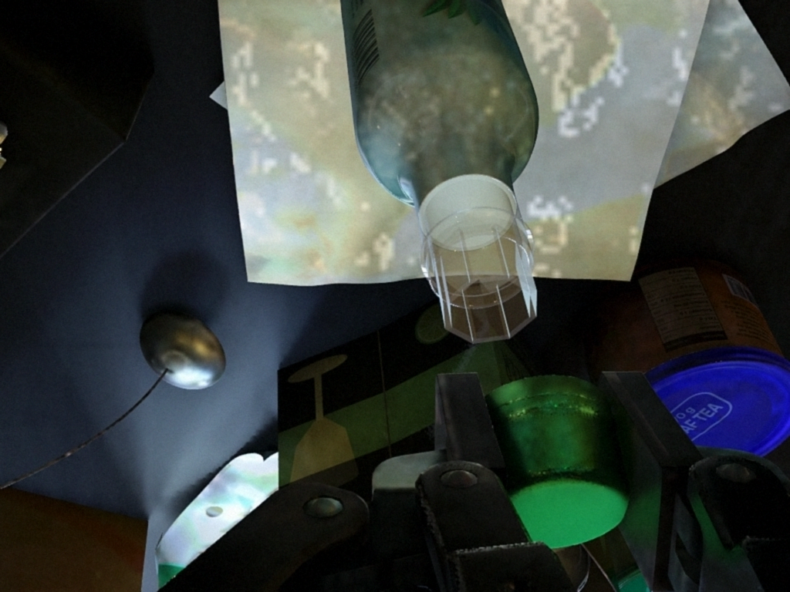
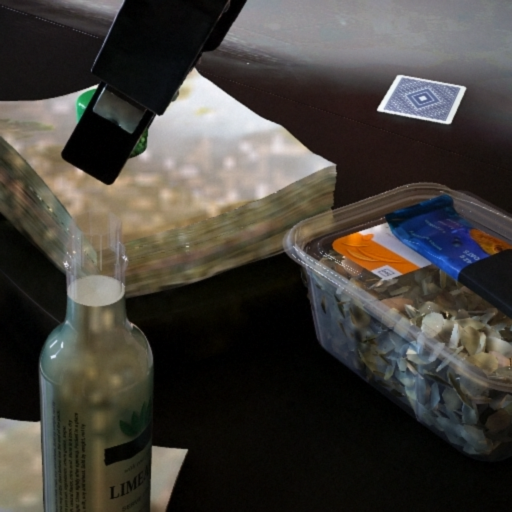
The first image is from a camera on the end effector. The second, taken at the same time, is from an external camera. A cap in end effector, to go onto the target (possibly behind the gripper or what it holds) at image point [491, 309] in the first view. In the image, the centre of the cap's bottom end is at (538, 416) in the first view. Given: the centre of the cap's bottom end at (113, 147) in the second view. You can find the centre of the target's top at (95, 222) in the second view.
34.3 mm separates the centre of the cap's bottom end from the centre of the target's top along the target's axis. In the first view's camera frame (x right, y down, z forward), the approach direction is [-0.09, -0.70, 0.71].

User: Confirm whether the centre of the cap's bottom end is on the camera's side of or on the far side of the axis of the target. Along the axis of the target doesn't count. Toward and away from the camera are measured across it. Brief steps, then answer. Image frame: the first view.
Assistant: The first view: leading end at (538, 416), target at (491, 309)
The second view: leading end at (113, 147), target at (95, 222)
Let g be the gap along the axis, d the offset away from the first view's camera, and s the offset to the right in the first view
s ≈ 4.0 mm
In the first view it looks 20.3 mm out along the axis: 0.73 g + 0.69 d - 0.01 s = 20.3
In the second view it looks 6.6 mm across the axis (right is positive): -1.0 d - 0.03 s = 6.6
Solving: g = 34.2 mm, d = -6.7 mm
So: camera's side

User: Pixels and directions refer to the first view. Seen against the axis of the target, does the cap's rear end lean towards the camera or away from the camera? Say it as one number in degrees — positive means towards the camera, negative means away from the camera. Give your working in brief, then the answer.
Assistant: Leading end at (538, 416)
10 mm back along its center line: (548, 465)
If it were straight, that would be at (550, 463)
The difference has a component of 1.7 px away from the camera
At about 3.32 px/mm, that's 1.7 / 3.32 = 0.5 mm
Its rear end leans asin(0.5 / 10) = 3° that way, so its leading end points towards the camera
So: -3

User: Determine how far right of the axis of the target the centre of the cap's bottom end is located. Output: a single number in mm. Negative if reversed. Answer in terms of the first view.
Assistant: 4.0

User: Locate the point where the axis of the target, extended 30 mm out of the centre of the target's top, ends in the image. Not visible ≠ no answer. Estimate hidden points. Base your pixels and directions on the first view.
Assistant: (517, 424)

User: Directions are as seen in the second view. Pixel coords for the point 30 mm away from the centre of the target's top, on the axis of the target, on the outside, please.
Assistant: (95, 152)

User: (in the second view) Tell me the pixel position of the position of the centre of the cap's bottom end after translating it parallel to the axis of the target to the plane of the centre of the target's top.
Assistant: (113, 227)

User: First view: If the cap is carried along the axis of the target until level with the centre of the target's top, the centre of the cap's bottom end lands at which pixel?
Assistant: (504, 283)

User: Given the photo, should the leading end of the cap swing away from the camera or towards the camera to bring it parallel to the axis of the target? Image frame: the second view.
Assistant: away

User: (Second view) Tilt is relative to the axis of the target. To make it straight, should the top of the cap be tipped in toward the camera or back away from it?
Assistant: It should be tipped 3 degrees in toward the camera.

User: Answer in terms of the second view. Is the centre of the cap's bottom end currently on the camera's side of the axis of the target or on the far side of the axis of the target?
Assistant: camera's side
